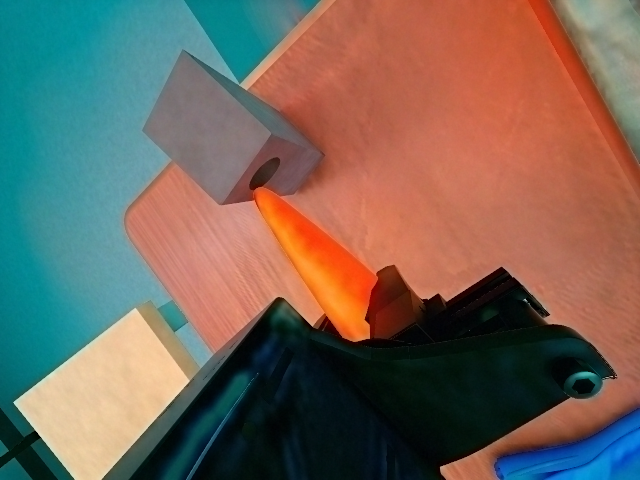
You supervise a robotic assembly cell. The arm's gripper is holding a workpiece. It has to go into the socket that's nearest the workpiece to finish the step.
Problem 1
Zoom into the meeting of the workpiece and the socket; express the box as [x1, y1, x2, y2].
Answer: [170, 100, 340, 270]
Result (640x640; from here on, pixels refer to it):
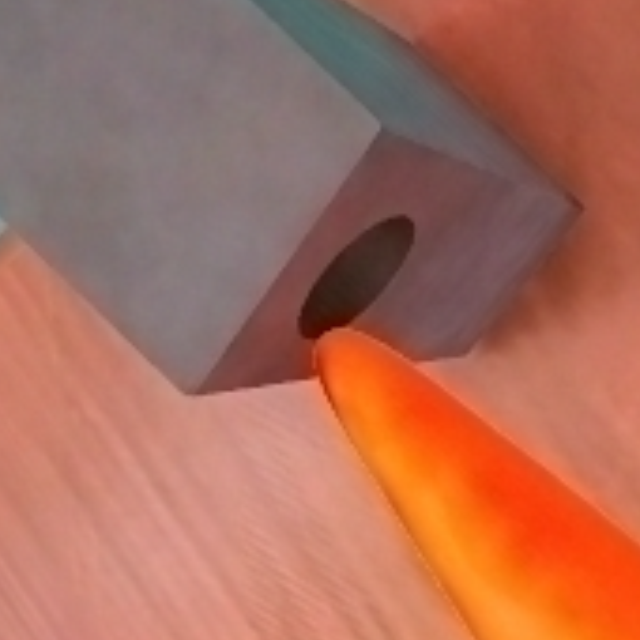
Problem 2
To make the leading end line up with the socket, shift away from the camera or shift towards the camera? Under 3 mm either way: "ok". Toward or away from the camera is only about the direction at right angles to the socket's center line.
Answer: ok
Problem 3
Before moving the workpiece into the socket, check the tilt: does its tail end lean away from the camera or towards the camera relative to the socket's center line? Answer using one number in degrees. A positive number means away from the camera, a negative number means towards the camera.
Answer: 0
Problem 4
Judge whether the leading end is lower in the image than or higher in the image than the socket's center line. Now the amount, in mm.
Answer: lower, 7 mm
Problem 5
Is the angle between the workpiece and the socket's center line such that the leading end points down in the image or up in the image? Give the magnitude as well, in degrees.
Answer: up, 4°
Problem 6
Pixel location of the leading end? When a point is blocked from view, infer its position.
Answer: (324, 336)
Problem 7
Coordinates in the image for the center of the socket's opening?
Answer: (357, 279)
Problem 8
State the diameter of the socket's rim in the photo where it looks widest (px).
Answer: 160 px
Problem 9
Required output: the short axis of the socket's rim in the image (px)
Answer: 58 px
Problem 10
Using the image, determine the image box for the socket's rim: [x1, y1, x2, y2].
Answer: [298, 215, 414, 339]
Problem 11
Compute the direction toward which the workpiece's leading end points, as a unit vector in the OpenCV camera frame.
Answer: [-0.67, -0.74, 0.04]
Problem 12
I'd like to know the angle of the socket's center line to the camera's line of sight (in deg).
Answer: 70°
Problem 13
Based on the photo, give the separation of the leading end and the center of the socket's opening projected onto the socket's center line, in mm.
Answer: 2 mm
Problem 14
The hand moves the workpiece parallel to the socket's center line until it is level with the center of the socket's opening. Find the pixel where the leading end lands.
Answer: (311, 323)
